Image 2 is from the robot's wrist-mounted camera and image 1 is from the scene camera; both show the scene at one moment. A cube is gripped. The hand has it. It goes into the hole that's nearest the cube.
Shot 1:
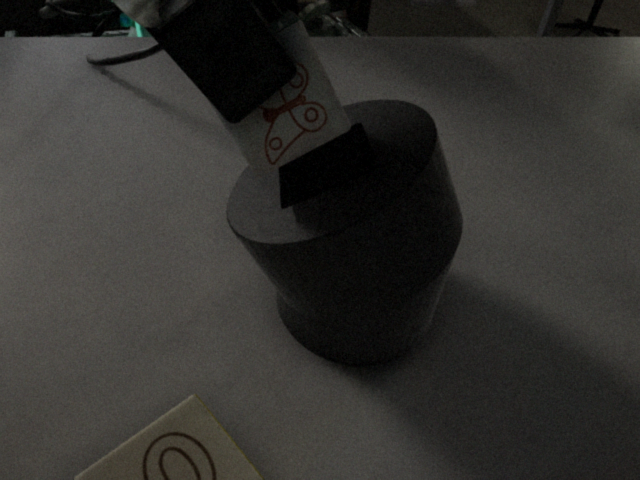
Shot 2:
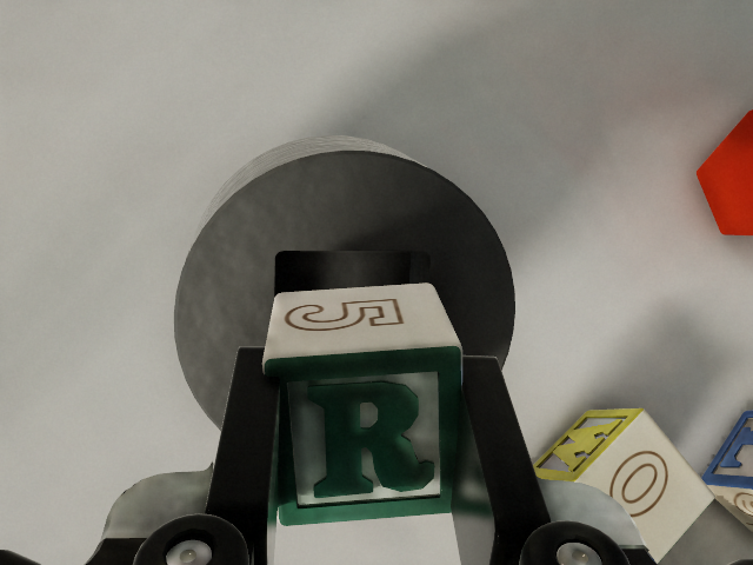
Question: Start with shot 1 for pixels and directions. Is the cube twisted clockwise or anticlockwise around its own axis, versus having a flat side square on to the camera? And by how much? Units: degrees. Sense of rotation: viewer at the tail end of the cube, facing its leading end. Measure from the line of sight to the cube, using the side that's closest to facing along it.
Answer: clockwise, 4°
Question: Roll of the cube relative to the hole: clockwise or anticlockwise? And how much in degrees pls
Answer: anticlockwise, 5°
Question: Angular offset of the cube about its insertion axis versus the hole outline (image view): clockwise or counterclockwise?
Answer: counterclockwise
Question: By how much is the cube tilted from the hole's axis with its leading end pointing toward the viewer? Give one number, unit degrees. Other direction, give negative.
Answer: 6
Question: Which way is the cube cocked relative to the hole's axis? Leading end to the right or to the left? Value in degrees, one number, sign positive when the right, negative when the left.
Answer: 1
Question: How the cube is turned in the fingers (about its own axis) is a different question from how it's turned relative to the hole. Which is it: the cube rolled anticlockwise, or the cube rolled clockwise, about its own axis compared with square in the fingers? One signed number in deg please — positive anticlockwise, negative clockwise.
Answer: 6
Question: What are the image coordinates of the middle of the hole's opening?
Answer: (323, 162)
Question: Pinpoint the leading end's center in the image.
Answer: (299, 137)
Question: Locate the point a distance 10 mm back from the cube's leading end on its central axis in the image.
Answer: (283, 108)
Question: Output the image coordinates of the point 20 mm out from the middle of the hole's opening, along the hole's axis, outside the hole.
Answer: (296, 108)
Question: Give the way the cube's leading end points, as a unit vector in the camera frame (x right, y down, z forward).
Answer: [0.44, 0.73, 0.52]
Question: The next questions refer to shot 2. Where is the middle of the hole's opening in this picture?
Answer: (351, 324)
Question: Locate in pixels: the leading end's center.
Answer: (358, 359)
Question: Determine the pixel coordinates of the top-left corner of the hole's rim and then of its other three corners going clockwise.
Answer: (273, 250), (430, 251), (421, 392), (273, 396)
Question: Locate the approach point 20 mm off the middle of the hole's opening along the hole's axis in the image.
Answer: (365, 360)
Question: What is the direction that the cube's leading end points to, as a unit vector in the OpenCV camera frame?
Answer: [-0.06, -0.31, 0.95]
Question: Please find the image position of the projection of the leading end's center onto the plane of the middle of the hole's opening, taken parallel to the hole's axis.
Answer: (350, 339)
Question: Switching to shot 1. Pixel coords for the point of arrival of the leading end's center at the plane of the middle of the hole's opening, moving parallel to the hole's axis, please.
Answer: (314, 167)
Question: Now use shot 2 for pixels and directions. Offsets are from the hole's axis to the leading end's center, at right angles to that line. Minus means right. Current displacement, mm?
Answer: 1 mm
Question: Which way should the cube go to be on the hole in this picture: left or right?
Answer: right
